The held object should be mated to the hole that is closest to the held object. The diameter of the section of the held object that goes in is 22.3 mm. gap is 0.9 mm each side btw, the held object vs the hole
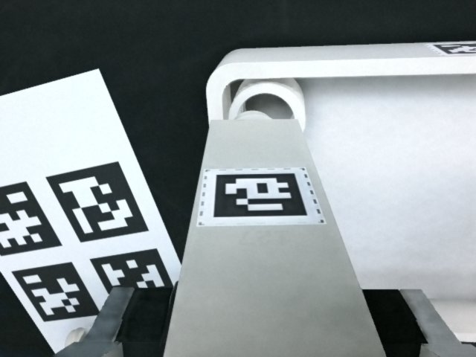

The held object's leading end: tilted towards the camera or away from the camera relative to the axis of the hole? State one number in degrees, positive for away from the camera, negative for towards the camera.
2

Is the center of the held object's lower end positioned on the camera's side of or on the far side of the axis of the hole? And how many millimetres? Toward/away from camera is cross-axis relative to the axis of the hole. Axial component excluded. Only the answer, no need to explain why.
3.9 mm to the far side

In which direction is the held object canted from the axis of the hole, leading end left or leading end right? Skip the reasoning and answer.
left

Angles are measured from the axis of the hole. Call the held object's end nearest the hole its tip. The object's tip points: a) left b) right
a
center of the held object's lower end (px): (252, 133)
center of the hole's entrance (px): (265, 121)
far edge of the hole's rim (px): (259, 147)
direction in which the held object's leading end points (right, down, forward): [0.01, -0.46, 0.89]
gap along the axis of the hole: 6.1 mm
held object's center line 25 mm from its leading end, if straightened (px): (246, 158)
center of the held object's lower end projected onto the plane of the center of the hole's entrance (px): (253, 127)
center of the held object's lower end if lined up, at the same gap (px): (264, 126)
